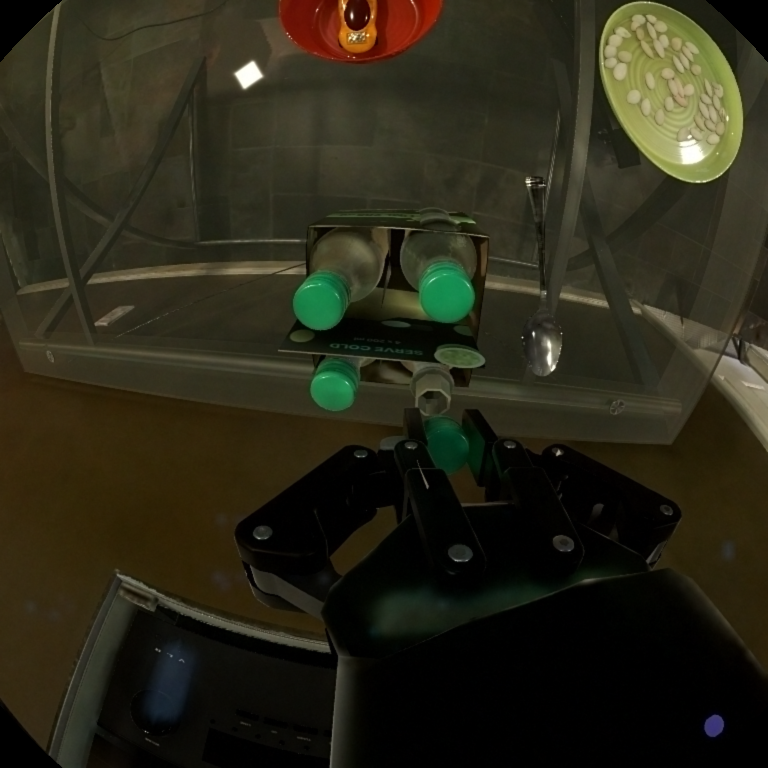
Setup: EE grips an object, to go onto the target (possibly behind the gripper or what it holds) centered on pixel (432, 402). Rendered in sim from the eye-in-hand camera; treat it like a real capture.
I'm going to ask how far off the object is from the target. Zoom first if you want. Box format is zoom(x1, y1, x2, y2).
zoom(370, 350, 520, 500)
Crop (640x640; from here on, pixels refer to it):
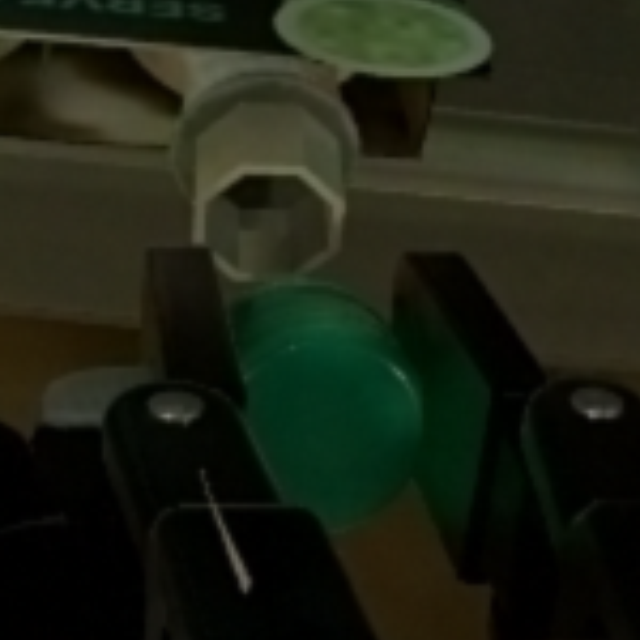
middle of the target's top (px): (267,225)
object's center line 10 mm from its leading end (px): (307,413)
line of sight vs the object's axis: 25°
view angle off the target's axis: 39°
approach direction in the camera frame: [0.09, -0.58, 0.81]
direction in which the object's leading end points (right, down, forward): [-0.02, -0.24, 0.97]
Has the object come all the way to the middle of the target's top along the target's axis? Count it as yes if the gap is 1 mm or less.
no
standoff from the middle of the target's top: 23.2 mm
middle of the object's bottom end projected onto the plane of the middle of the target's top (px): (286,253)
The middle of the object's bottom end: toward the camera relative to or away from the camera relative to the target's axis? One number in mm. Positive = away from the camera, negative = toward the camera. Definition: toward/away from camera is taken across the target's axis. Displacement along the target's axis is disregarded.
4.7
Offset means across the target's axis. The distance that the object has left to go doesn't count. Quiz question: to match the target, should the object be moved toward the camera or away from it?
Toward it
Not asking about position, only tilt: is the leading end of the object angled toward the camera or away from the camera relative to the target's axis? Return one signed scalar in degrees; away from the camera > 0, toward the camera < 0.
21
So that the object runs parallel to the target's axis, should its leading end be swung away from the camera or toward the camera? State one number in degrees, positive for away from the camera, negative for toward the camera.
-21
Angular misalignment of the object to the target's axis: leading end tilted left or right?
left
